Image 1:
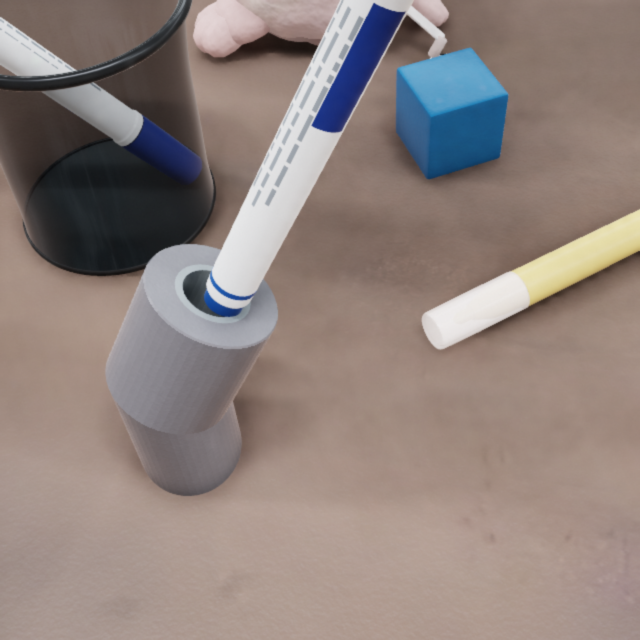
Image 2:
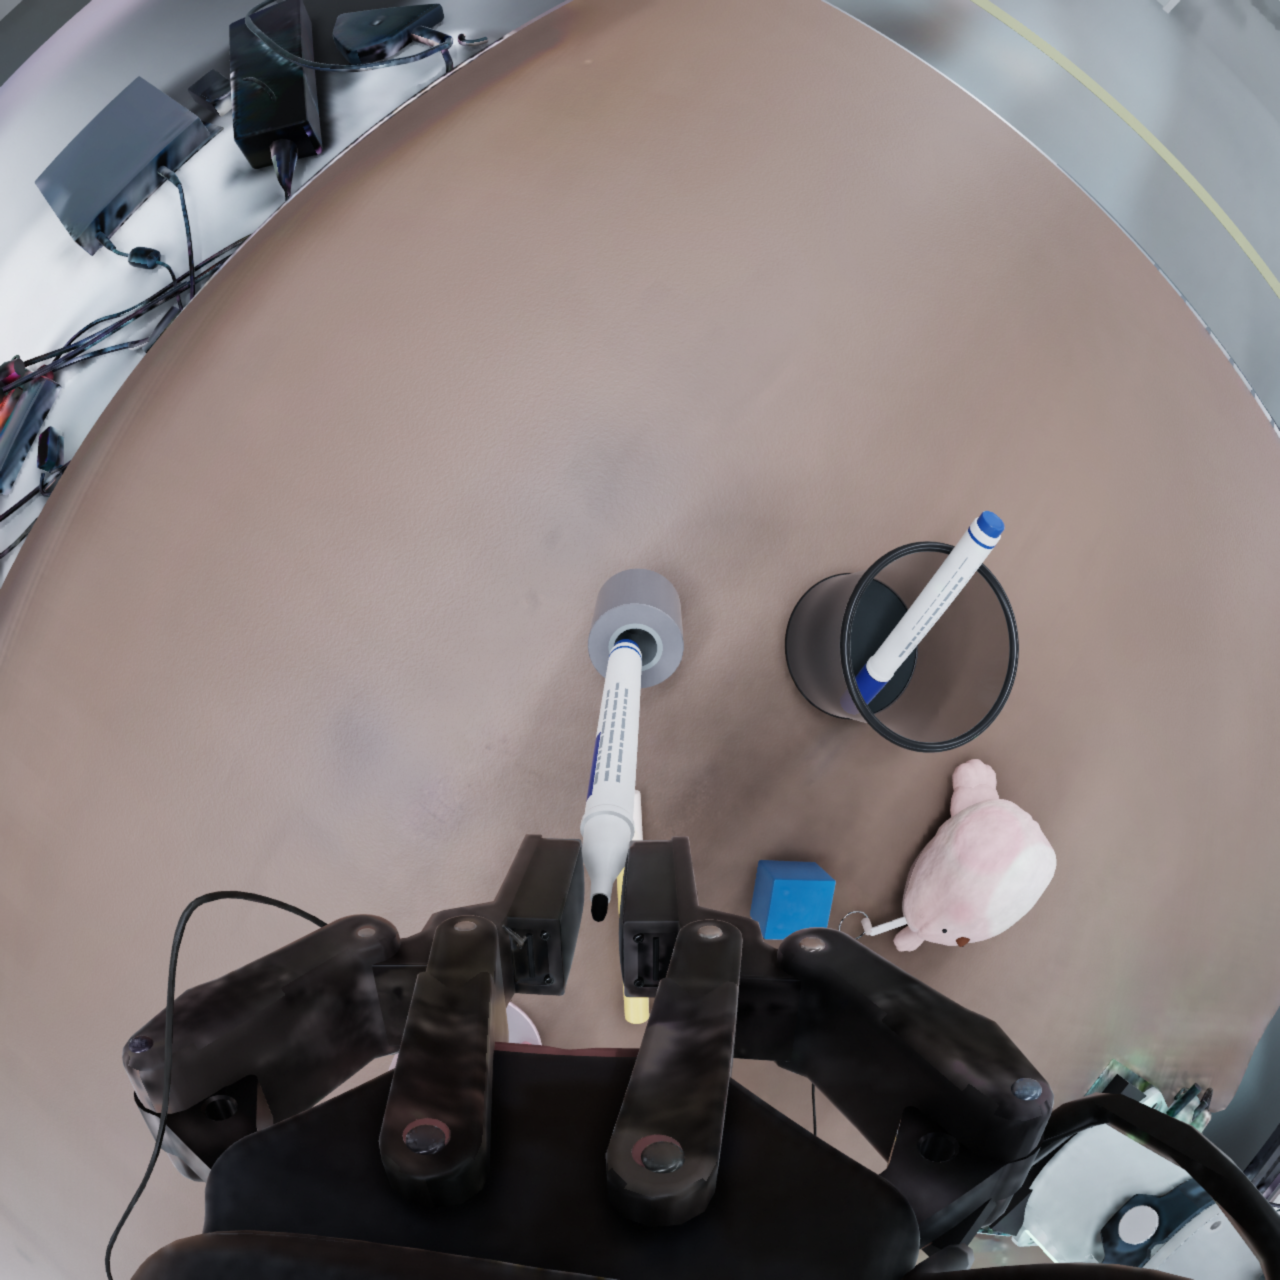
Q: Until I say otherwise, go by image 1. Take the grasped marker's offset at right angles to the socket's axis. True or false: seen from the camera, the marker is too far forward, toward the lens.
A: True

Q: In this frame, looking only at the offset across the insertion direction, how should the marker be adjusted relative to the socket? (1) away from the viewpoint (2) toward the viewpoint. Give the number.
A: 1

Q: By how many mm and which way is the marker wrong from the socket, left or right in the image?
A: 3.6 mm right
